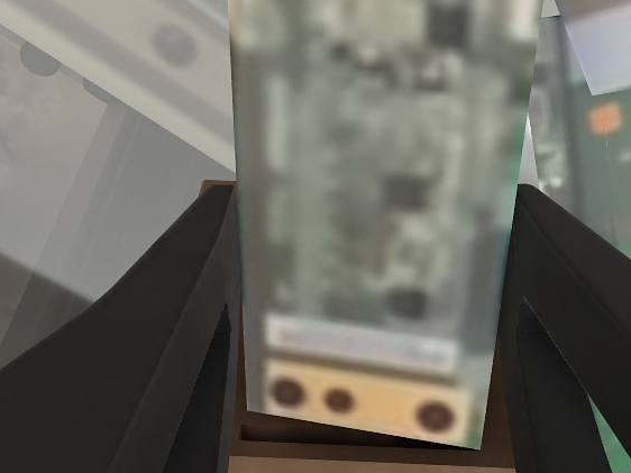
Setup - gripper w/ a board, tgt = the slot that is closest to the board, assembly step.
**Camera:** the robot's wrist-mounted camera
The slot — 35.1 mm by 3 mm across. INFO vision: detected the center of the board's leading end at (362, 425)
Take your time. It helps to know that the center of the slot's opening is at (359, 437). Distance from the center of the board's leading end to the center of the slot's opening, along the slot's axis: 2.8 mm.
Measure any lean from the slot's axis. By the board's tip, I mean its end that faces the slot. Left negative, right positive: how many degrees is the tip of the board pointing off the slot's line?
1.6°
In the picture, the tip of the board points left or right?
right
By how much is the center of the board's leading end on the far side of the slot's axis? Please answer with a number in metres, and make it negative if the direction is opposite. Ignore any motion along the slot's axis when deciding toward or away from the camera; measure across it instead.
0.000
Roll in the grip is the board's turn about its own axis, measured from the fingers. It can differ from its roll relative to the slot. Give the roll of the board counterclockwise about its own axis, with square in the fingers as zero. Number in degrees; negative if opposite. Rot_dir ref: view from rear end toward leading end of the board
-14.2
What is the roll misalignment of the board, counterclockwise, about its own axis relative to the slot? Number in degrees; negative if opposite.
-11.7
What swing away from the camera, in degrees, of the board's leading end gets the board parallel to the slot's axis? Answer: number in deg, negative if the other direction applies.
9.9
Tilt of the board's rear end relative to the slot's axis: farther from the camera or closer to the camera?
farther
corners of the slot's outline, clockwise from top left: (240, 424), (478, 434), (480, 451), (238, 440)
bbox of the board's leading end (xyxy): [247, 402, 481, 450]
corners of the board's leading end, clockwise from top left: (251, 402), (481, 441), (480, 450), (247, 410)
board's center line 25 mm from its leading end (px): (368, 278)
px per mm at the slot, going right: 6.8
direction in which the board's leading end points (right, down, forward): [-0.02, 0.85, 0.52]
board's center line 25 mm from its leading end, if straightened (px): (372, 299)
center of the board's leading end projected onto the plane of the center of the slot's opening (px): (361, 438)
